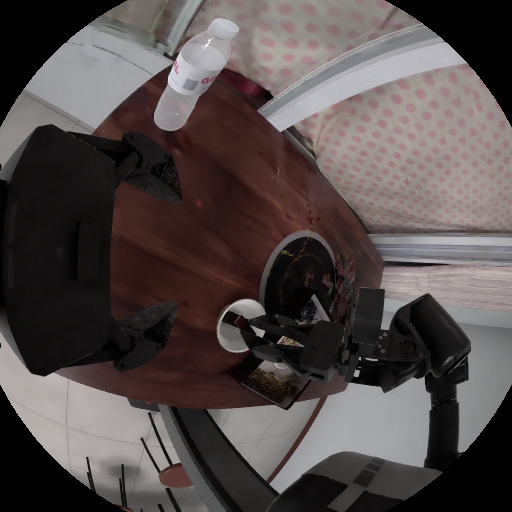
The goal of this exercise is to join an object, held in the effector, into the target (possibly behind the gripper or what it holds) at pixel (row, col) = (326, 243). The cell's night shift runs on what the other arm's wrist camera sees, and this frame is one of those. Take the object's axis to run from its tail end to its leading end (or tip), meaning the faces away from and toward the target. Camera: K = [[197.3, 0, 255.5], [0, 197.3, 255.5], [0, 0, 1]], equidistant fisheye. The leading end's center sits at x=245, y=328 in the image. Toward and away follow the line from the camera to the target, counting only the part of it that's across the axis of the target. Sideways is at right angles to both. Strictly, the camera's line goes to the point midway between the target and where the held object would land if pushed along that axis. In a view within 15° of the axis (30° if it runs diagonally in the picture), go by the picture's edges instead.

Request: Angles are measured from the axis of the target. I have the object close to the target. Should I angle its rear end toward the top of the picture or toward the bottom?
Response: Bottom
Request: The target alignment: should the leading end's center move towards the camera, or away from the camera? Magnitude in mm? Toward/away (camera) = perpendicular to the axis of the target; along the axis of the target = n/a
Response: Unclear from this view: somewhere between 1 mm towards and 10 mm away. I'd look again from closer, or from another side.
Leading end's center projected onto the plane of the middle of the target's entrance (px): x=242, y=327
